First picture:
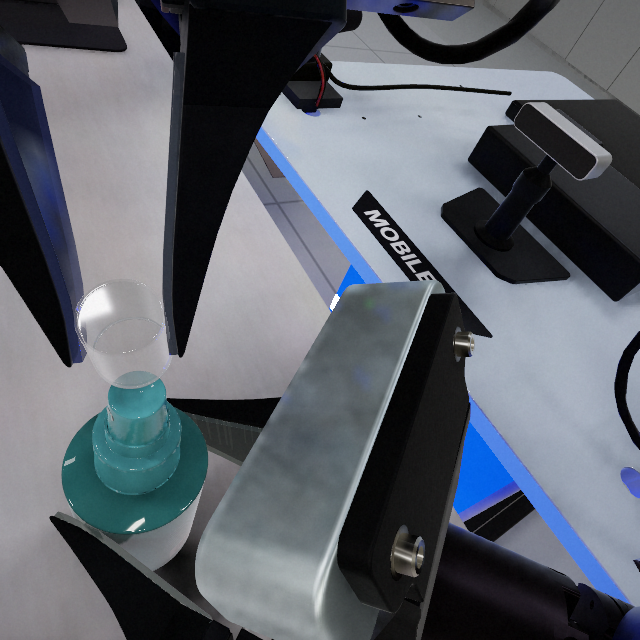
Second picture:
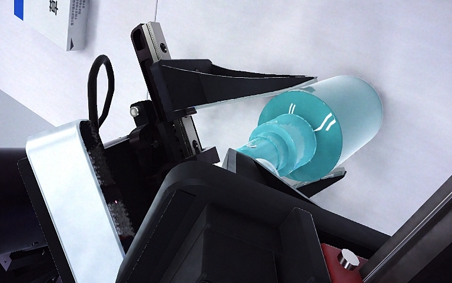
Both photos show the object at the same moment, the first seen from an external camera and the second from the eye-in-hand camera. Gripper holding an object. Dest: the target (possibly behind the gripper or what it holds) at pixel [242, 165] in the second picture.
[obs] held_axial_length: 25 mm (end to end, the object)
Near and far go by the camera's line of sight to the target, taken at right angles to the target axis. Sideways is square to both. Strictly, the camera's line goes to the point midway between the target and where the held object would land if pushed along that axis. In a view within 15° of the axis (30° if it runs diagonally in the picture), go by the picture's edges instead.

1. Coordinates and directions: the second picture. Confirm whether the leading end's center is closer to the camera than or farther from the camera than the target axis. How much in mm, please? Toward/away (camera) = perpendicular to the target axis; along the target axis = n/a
Closer, 4.9 mm

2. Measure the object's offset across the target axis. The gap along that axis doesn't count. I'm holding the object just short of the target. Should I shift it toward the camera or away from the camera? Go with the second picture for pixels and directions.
I should shift it away from the camera.

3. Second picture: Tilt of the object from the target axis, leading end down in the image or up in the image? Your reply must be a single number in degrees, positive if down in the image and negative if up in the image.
+15
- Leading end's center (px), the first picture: [133, 352]
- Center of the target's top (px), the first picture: [137, 393]
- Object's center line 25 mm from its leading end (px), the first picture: [120, 315]
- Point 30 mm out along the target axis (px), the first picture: [137, 325]
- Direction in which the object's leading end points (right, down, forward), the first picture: [-0.24, 0.39, 0.89]
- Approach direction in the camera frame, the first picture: [-0.29, 0.61, 0.74]
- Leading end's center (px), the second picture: [259, 185]
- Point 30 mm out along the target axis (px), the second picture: [193, 193]
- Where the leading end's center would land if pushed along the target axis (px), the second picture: [264, 182]
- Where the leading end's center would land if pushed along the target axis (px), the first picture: [133, 358]

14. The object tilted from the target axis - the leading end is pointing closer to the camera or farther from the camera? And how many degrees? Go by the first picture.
Farther, 14 deg
